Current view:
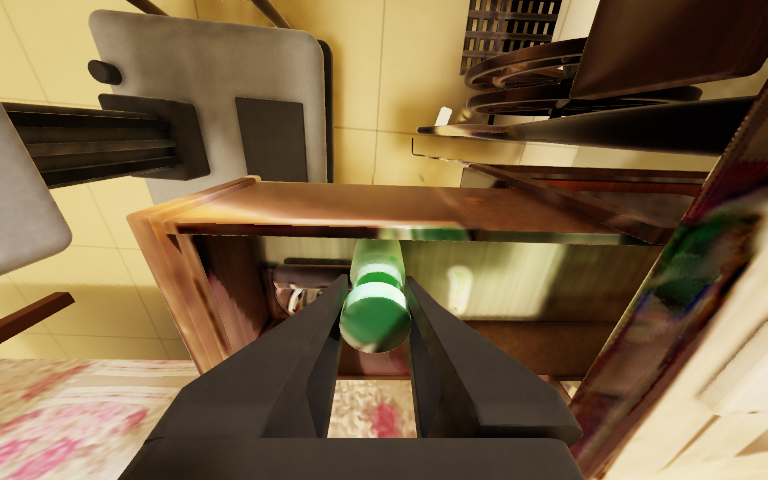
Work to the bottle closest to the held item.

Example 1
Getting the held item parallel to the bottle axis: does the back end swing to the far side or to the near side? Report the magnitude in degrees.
far side, 4°
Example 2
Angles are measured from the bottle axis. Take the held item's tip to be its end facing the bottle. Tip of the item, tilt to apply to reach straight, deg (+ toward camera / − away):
4°
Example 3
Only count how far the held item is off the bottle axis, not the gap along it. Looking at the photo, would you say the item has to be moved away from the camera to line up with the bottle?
No
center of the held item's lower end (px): (375, 309)
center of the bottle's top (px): (377, 291)
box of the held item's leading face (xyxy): [343, 281, 408, 334]
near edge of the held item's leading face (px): (376, 281)
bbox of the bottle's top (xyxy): [351, 270, 402, 311]
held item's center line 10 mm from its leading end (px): (375, 325)
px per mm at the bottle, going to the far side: 1.7
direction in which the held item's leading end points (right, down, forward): [-0.03, -0.36, 0.93]
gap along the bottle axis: 10.2 mm
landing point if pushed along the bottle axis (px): (376, 294)
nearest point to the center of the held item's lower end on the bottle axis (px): (377, 306)
